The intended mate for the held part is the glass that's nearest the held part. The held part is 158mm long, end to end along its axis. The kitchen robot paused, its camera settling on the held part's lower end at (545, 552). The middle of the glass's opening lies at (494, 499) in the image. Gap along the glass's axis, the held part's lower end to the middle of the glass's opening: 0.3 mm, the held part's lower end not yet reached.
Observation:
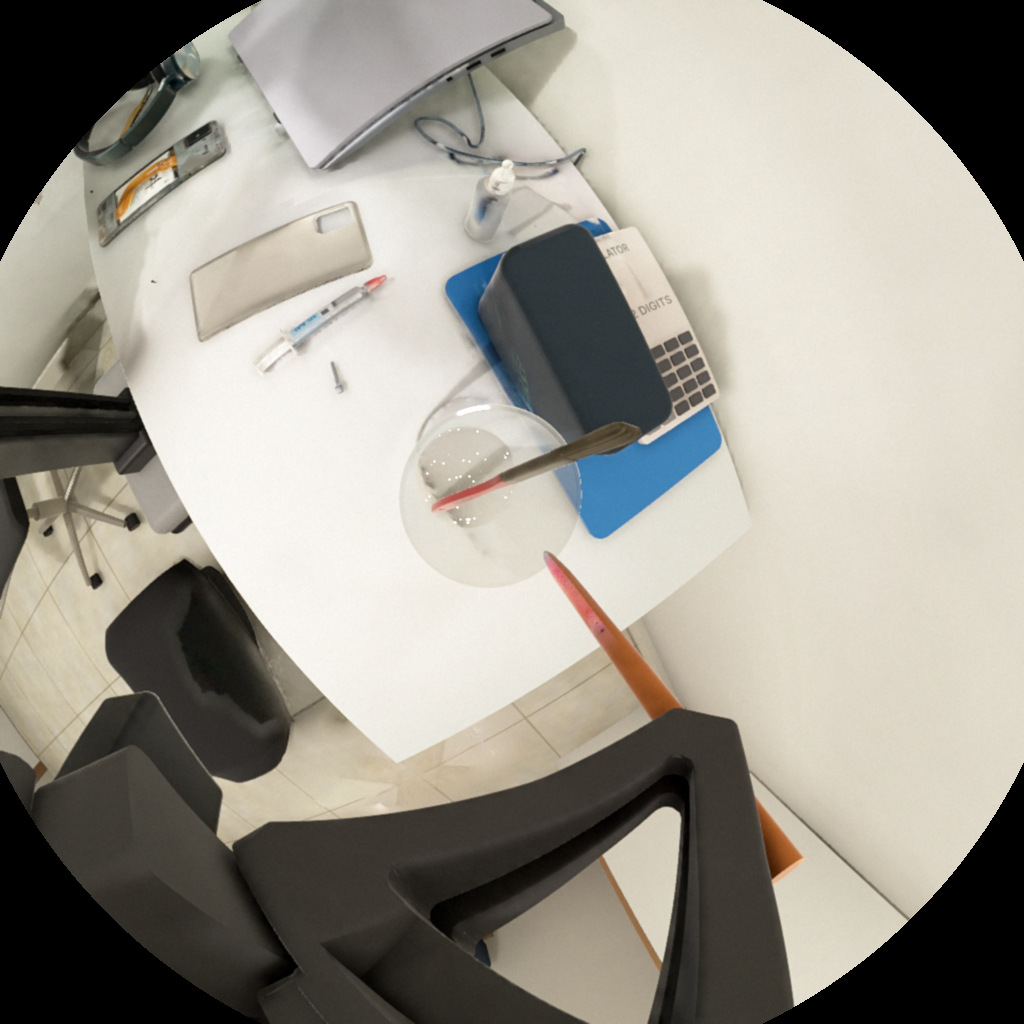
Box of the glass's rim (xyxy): [404, 409, 577, 584]
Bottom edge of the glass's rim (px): (495, 583)
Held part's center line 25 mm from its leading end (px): (560, 572)
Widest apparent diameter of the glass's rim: 176 px
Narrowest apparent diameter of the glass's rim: 170 px
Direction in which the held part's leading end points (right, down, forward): [-0.17, -0.23, 0.96]
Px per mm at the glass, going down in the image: 2.3
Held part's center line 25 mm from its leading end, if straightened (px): (564, 569)
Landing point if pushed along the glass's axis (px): (545, 552)

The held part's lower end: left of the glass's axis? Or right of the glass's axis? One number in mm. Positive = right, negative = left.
23.7

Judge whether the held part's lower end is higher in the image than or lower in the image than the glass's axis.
Lower

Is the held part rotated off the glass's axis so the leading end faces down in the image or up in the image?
Up

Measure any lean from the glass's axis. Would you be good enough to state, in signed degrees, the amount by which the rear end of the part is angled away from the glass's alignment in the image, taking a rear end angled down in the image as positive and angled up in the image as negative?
+3°
